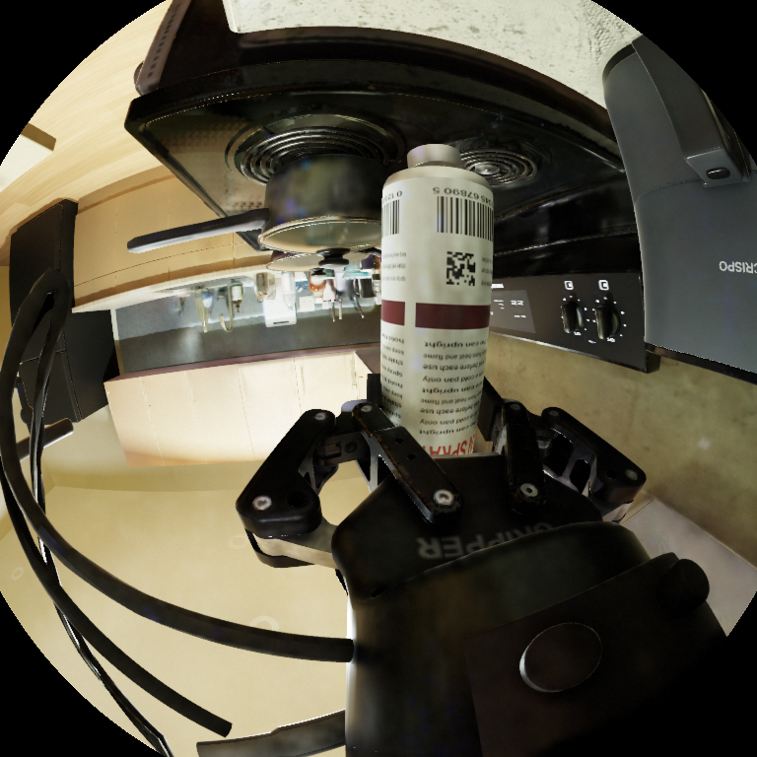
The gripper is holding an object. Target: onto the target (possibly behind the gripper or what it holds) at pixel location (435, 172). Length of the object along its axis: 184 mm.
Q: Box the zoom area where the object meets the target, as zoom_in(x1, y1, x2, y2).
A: zoom_in(270, 90, 590, 410)
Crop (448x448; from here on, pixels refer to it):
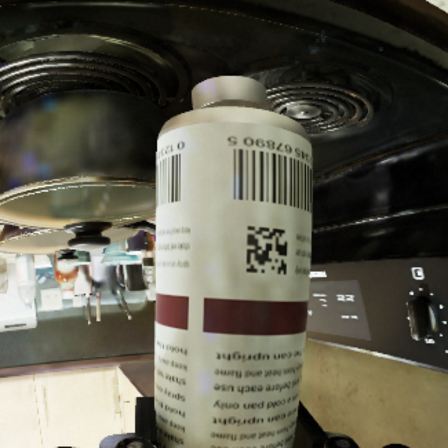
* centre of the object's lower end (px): (234, 130)
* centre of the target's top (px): (231, 115)
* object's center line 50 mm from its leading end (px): (233, 268)
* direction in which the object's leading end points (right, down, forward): [0.01, -0.95, -0.32]
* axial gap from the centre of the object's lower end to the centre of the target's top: 5.4 mm
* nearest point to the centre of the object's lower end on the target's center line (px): (232, 129)
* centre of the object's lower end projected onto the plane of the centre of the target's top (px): (232, 117)

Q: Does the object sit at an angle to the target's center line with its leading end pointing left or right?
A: right

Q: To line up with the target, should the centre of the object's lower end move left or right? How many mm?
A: left, 0.4 mm

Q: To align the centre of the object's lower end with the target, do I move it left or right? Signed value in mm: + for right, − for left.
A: -0.4

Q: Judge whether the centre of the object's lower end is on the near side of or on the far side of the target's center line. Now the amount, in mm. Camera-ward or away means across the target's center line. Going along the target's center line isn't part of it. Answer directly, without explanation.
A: far side, 1.8 mm

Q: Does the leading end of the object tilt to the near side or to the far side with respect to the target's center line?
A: near side
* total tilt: 5.7°
